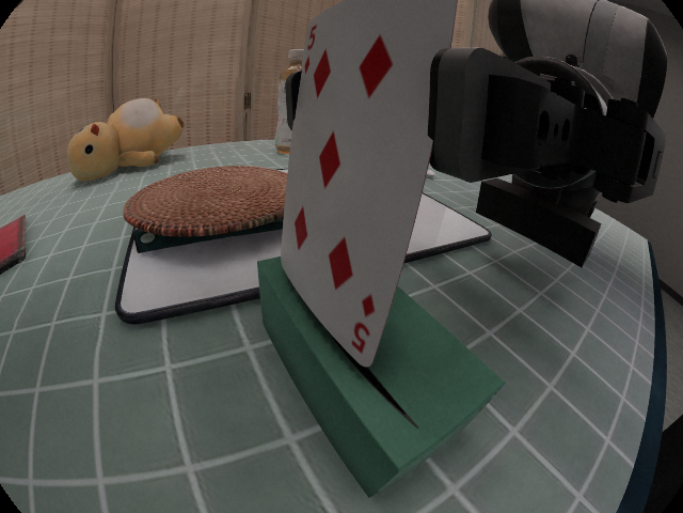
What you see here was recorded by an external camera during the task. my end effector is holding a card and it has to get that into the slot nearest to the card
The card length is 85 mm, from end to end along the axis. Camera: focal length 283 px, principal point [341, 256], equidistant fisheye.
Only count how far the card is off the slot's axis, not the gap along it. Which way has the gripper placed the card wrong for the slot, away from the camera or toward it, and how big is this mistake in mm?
Away from the camera, 7.9 mm.
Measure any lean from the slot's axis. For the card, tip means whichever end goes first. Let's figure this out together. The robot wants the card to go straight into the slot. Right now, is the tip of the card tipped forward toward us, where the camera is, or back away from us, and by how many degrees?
Forward toward us, 6 degrees.
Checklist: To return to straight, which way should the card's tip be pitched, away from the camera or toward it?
The tip should be pitched 6° away from the camera.
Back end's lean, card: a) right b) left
a
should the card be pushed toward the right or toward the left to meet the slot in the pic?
toward the right
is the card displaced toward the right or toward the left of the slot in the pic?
toward the left
